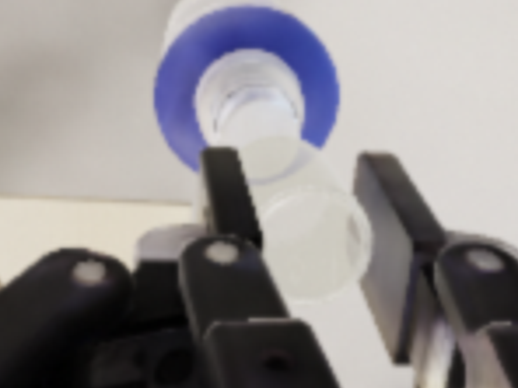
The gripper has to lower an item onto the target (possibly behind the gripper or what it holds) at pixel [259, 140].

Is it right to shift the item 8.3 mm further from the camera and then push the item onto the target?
No. That move goes the wrong way. Tilt the item's back end 3.4° to the left, pivoting on its leading end. Shift the item 8.3 mm nearer to the camera. Then guide it straight on.
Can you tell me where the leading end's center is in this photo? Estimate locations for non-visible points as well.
(277, 191)
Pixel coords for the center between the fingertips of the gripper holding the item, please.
(292, 194)
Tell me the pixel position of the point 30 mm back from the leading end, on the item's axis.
(306, 243)
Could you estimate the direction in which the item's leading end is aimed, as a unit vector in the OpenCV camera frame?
[-0.02, -0.22, 0.97]
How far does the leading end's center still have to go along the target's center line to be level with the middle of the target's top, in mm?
Unclear from nearly end-on: roughly 0 to 16 mm. A look from the side would help.
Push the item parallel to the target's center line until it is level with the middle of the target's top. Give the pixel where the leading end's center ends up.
(271, 174)
